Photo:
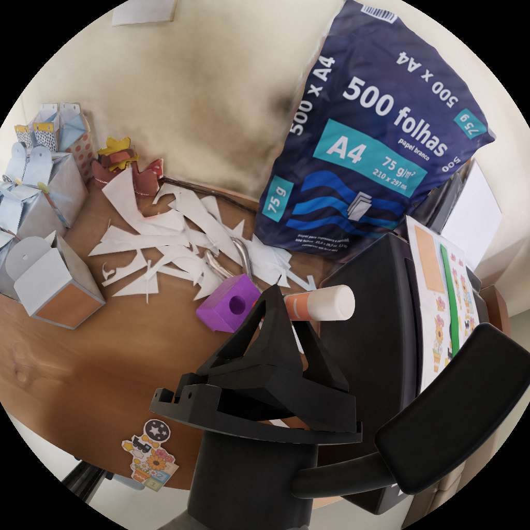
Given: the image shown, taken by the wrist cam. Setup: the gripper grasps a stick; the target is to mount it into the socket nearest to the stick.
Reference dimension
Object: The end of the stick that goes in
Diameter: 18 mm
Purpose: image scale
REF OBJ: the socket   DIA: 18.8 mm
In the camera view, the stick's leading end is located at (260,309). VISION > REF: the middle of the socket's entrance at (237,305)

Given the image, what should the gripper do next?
Swing the stick's rear end 6.5° further from the camera, pivoting on its leading end. Shift the stick 0.005 m toward the top of the picture and 0.002 m further from the camera. Then push it straight in.

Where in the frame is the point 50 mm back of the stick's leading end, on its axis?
(303,306)

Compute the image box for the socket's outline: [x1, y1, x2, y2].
[229, 295, 245, 314]

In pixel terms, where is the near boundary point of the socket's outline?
(229,305)

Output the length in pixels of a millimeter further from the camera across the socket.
0.9

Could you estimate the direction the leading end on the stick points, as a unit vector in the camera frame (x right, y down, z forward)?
[-0.55, 0.21, 0.81]

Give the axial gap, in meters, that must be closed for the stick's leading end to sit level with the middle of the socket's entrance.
0.038 m

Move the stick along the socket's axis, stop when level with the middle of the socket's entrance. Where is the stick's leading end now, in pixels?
(235,310)

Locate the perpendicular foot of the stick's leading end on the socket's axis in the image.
(262,303)
